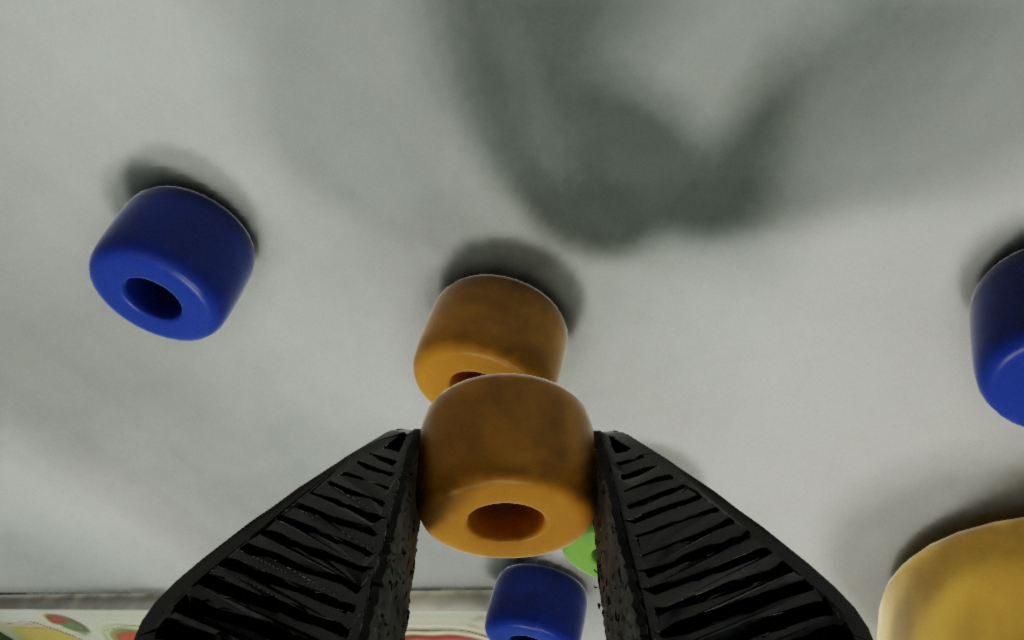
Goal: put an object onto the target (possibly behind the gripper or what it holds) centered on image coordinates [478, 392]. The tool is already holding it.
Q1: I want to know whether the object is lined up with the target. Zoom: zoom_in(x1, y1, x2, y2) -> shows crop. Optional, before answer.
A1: zoom_in(280, 120, 800, 640)
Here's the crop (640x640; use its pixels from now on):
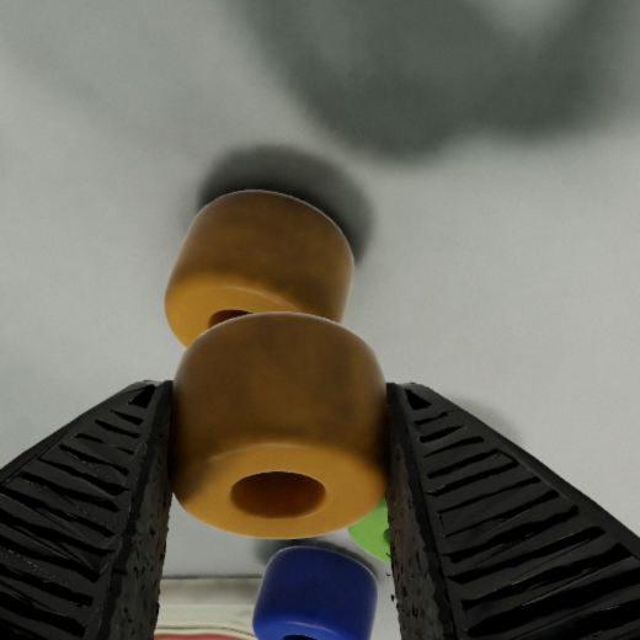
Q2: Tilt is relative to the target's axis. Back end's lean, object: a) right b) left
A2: a
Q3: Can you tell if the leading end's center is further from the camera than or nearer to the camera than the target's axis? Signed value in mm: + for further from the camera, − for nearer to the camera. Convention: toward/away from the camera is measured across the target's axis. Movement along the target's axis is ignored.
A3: -18.5
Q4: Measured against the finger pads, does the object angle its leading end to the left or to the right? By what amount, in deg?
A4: 0°
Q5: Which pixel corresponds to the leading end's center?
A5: x=280, y=365
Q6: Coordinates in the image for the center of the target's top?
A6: x=244, y=335
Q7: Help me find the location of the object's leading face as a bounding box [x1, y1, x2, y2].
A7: [180, 305, 379, 418]
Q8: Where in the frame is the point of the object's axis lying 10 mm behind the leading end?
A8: x=279, y=431
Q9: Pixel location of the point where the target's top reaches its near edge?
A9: x=258, y=286
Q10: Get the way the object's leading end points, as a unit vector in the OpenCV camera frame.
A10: [0.01, -0.77, 0.64]
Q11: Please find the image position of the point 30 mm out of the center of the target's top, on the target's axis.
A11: x=187, y=508
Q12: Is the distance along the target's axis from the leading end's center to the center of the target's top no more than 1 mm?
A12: No
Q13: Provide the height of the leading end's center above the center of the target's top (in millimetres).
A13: 15.4
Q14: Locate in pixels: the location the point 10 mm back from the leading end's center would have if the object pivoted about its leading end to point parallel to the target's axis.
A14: x=260, y=429
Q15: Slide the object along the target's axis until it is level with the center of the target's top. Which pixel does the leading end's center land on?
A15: x=306, y=277
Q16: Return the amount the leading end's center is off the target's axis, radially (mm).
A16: 19.5
